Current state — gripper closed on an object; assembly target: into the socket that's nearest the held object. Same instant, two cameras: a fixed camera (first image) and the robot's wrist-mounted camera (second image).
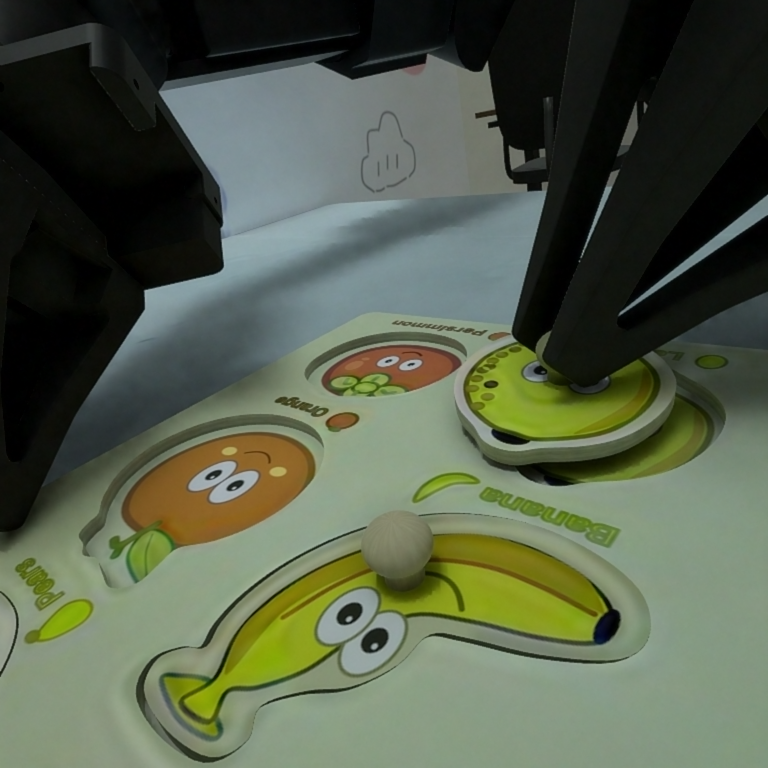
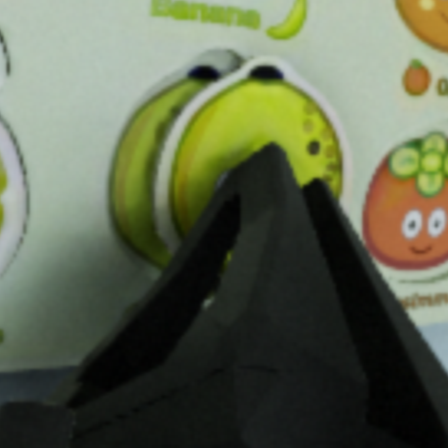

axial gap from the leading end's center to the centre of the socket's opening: 3.8 mm
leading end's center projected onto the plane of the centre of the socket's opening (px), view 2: (245, 180)
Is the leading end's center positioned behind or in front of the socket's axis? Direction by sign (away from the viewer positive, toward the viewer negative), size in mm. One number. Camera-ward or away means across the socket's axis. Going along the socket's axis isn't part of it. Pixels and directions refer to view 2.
+9.0
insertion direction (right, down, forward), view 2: [-0.54, -0.24, 0.81]
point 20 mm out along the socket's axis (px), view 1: (595, 333)
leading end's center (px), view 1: (558, 391)
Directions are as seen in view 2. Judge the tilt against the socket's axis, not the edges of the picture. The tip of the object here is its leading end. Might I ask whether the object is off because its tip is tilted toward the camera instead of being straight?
No
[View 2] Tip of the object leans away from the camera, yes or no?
Yes
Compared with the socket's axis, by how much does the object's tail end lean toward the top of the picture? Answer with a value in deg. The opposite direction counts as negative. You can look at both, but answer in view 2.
+0.8
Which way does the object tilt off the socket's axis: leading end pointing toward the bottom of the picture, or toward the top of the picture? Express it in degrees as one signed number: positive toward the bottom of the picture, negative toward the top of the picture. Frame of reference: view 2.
+0.8
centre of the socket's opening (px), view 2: (209, 179)
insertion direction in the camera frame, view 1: [0.20, 0.88, 0.43]
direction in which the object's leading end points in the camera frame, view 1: [0.15, 0.84, 0.52]
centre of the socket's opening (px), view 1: (598, 412)
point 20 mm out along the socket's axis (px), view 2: (251, 199)
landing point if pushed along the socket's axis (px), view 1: (559, 404)
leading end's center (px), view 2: (253, 184)
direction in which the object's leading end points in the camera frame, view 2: [-0.45, -0.19, 0.87]
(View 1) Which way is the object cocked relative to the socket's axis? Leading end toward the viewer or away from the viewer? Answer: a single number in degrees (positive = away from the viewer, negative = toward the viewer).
+5.2
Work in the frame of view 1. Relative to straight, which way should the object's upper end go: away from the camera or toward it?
Its upper end should go away from the camera.
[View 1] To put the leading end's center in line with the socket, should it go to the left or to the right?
right
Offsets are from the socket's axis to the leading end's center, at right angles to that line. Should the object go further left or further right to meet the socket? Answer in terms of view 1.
right
